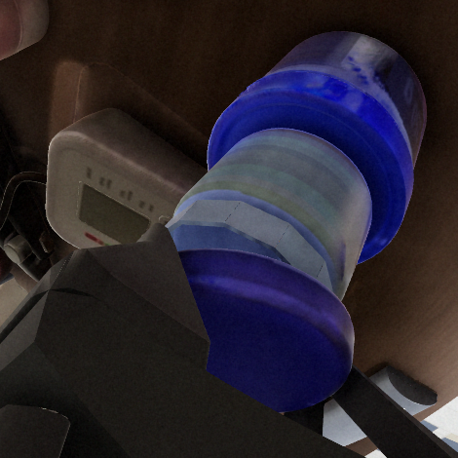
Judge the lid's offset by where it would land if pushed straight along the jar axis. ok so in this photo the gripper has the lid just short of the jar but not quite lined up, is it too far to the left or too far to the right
too far to the right
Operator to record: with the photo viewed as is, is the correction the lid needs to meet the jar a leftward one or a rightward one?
Leftward
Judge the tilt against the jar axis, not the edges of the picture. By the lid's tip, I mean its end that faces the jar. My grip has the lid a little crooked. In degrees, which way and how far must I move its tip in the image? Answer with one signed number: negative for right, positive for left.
-14°
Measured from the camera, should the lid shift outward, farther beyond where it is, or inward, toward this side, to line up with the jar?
Outward
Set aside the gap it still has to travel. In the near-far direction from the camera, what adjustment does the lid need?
Move it farther from the camera.
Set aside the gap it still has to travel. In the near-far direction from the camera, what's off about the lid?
It's too near the camera.
